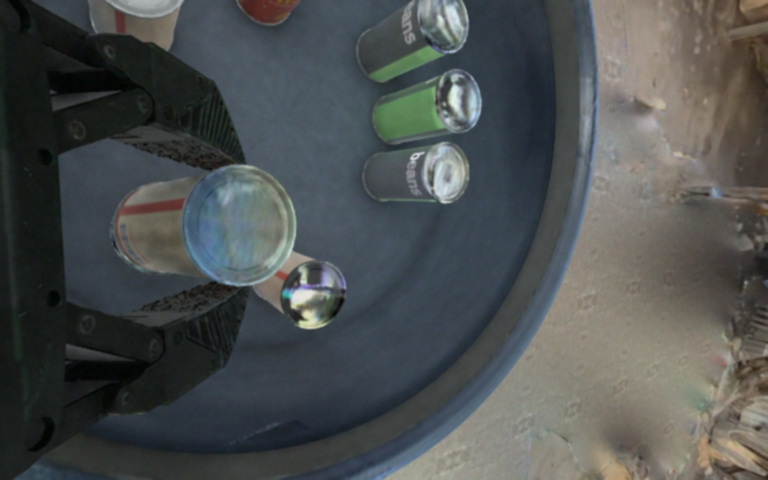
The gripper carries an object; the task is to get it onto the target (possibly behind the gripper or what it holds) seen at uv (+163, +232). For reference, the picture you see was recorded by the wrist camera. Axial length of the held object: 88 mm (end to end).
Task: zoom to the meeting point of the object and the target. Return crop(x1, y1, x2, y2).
crop(50, 90, 260, 300)
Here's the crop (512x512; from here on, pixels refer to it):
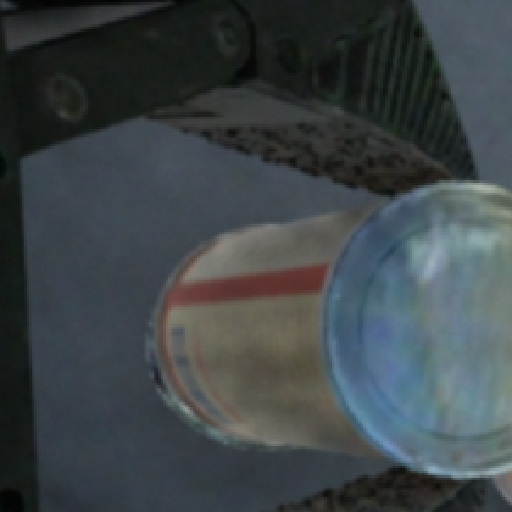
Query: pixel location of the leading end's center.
(281, 335)
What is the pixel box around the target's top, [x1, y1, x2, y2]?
[146, 240, 390, 450]
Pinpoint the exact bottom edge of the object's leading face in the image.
(291, 444)
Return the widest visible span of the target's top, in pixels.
244 px
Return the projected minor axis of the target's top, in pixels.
210 px
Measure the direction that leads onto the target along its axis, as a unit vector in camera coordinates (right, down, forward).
[-0.54, -0.10, 0.83]
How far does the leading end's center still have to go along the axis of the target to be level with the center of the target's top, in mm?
Can't tell exactly from nearly end-on: about 0 to 19 mm. A look from the side would settle it.
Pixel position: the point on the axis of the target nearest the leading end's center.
(278, 349)
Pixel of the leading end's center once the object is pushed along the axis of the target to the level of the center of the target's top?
(278, 332)
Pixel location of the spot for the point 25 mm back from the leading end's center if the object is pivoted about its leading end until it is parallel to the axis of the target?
(290, 344)
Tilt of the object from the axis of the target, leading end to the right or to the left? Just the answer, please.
Left
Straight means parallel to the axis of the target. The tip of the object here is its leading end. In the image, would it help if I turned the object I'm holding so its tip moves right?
Yes
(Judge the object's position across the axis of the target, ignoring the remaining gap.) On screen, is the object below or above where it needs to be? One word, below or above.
above
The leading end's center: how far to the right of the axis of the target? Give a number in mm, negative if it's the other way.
+1
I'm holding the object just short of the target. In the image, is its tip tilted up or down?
Down
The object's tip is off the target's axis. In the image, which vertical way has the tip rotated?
Down
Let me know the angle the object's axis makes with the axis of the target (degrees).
17°
